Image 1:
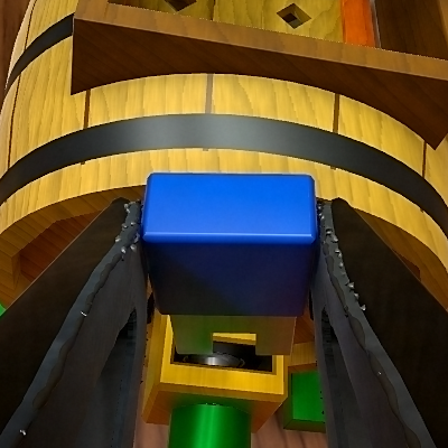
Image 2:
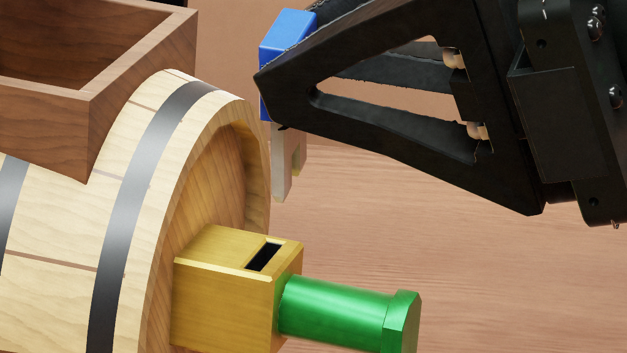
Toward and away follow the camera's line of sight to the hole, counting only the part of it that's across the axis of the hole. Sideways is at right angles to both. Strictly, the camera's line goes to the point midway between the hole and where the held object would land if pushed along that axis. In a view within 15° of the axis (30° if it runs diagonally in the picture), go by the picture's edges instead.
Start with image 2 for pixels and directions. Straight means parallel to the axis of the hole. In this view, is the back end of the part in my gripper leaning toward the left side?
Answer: Yes
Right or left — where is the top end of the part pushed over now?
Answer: It is pushed over to the left.
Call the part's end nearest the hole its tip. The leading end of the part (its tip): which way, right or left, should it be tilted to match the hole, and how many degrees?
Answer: Left, 4°
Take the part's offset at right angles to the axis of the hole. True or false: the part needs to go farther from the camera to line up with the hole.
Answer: True
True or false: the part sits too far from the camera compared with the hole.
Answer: False
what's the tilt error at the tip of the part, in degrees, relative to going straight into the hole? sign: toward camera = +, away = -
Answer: -11°
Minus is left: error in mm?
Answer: 5.9 mm
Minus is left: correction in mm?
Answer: -5.9 mm
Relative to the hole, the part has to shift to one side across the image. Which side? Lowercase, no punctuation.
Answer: left
